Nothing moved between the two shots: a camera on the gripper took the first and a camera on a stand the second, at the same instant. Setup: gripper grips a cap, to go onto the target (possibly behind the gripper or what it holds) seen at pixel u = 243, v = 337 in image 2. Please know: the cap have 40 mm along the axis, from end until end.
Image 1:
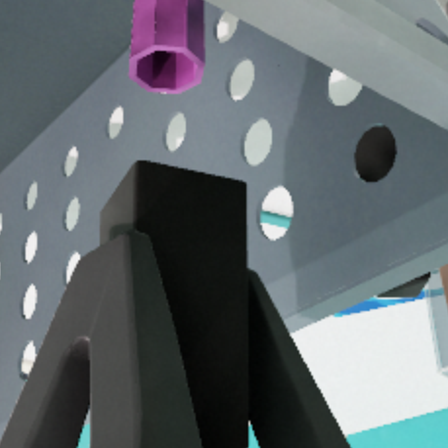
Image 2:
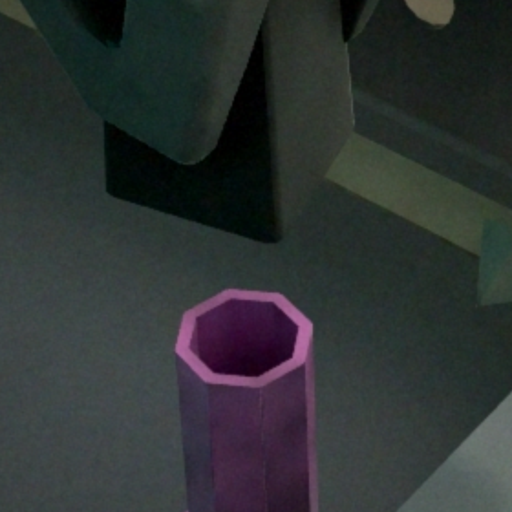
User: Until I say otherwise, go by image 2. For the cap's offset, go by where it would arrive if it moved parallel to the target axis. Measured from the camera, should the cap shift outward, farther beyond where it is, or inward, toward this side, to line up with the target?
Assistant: Outward
